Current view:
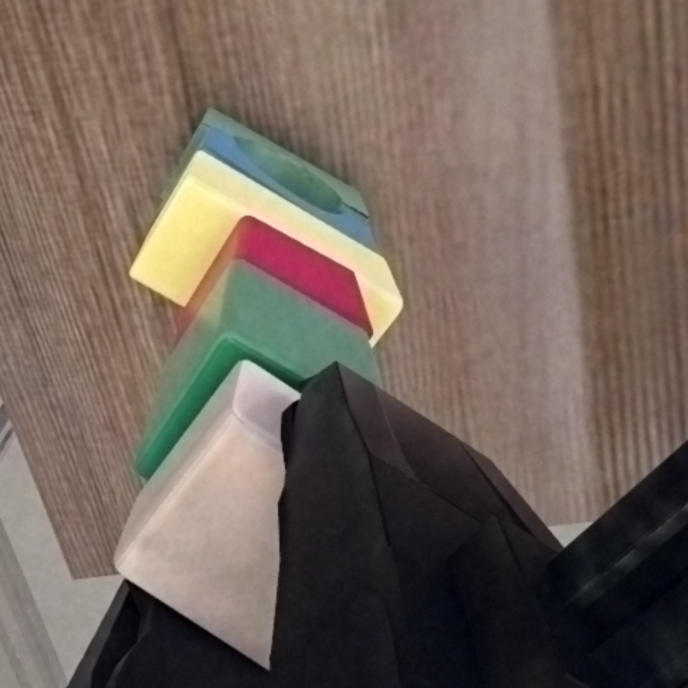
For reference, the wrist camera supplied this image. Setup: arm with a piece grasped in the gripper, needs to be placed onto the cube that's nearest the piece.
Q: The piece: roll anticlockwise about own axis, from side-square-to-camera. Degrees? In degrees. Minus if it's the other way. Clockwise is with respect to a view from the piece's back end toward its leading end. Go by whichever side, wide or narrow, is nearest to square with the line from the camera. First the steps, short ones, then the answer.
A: Across its leading end, its midline runs from [187, 425] to [362, 540]
Square to the camera, that would run from [172, 467] to [382, 499]
So it's rolled about 29° clockwise
So: -29
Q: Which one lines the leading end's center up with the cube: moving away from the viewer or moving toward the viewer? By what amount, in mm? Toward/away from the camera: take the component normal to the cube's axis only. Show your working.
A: Leading end at [275, 483], cube at [260, 453]
Gap along the axis ≈ 3.0 mm
Pushed straight on, it lands at [275, 468]
Its miss has a component of 14.7 px away from the viewer
Scale that way ≈ 5.56 px/mm
Offset = 14.7 / 5.56 = 2.6 mm
So: 2.6 mm toward
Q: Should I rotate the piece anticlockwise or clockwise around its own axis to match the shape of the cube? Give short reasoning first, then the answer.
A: Across its leading end, its midline runs from [187, 425] to [362, 540]
Matched to the cube, that would run from [185, 428] to [364, 537]
So it's rolled about 2° clockwise
So: anticlockwise
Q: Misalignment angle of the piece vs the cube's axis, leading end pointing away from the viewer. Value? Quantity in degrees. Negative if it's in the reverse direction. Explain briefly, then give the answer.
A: Leading end at [275, 483]
10 mm back along its center line: [270, 533]
If it were straight, that would be at [275, 537]
The difference has a component of 3.8 px toward the viewer
At about 6.06 px/mm, that's 3.8 / 6.06 = 0.6 mm
Its back end leans asin(0.6 / 10) = 3° that way, so its leading end points away from the viewer
So: 3
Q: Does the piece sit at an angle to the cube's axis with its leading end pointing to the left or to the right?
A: right
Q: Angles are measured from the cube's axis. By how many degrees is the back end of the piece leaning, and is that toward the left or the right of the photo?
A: 4°, toward the left.
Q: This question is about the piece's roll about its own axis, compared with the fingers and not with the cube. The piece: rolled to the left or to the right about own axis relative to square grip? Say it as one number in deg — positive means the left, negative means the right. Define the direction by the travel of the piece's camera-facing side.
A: 1
